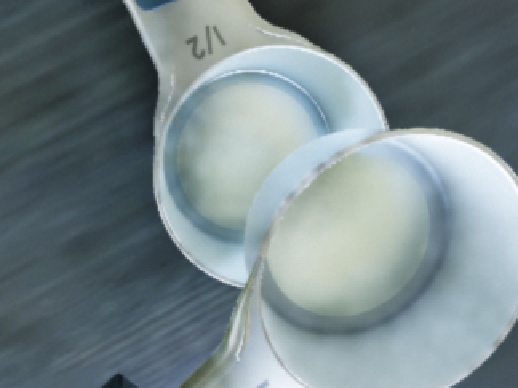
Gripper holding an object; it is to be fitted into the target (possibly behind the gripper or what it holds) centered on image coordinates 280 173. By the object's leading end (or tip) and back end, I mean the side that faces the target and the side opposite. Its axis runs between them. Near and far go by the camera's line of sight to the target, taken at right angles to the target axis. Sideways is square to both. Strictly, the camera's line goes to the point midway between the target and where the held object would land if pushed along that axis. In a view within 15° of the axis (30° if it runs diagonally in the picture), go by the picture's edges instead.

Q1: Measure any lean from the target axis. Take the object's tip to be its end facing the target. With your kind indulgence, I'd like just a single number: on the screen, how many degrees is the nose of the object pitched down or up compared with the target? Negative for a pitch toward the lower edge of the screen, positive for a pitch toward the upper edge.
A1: +4°
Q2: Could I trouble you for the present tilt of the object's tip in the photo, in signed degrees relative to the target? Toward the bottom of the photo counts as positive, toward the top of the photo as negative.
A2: -4°
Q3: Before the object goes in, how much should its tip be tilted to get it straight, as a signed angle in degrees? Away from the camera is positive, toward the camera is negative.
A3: -2°
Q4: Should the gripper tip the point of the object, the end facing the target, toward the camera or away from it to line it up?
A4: Toward the camera
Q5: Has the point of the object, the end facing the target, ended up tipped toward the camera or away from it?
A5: Away from it
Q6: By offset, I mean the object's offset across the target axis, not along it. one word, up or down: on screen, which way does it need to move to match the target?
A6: up
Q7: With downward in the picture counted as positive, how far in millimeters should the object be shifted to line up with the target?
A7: -5.9 mm
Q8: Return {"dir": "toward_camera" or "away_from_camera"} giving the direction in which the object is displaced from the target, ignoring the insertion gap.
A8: {"dir": "away_from_camera"}
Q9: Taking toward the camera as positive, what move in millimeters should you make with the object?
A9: 14.2 mm
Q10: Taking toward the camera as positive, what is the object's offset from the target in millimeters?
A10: -14.2 mm
